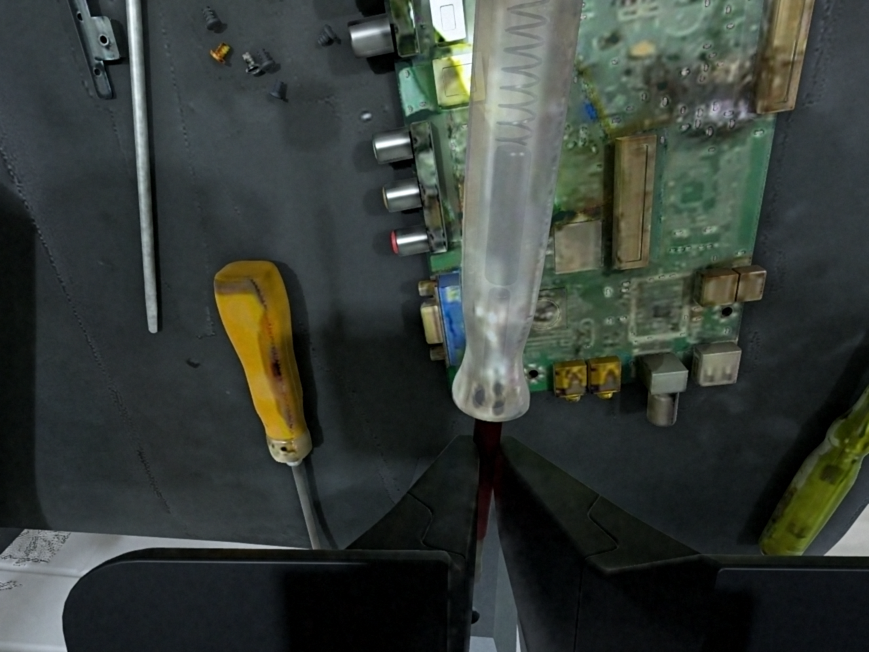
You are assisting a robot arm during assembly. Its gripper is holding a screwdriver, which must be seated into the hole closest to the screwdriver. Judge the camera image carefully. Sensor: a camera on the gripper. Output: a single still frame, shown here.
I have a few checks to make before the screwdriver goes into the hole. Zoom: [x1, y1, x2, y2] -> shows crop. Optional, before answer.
[410, 500, 550, 640]
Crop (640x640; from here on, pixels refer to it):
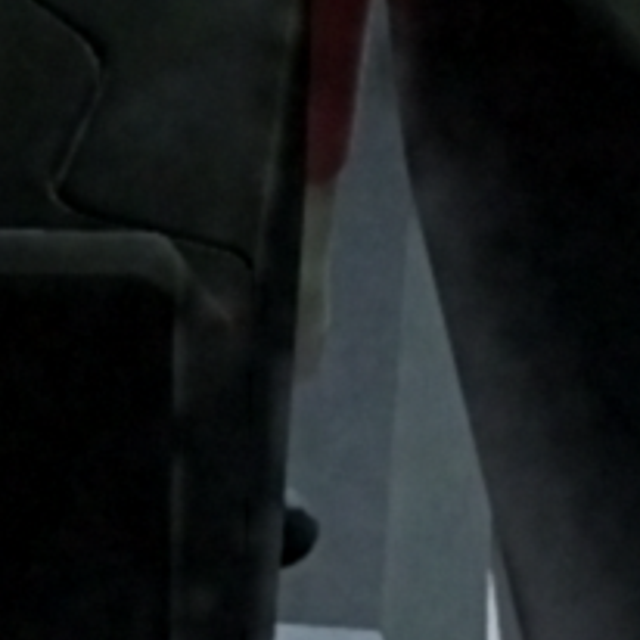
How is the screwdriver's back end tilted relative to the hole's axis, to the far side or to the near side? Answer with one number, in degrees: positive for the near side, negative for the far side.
+8
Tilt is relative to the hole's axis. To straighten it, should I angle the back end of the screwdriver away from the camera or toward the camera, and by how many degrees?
Away from the camera, 8 degrees
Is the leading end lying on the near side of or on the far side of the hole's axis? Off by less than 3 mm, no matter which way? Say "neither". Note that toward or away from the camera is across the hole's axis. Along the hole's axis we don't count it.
neither
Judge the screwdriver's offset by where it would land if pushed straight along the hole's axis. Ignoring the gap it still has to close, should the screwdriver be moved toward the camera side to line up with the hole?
No
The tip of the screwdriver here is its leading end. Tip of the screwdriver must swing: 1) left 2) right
2
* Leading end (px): (288, 385)
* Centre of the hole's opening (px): (271, 526)
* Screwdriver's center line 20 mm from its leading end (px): (308, 187)
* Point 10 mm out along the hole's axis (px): (242, 428)
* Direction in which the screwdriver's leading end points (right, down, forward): [-0.01, 0.84, 0.54]
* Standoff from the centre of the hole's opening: 13.6 mm
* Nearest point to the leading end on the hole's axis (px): (231, 392)
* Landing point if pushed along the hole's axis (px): (325, 520)
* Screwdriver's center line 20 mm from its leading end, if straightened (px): (226, 162)
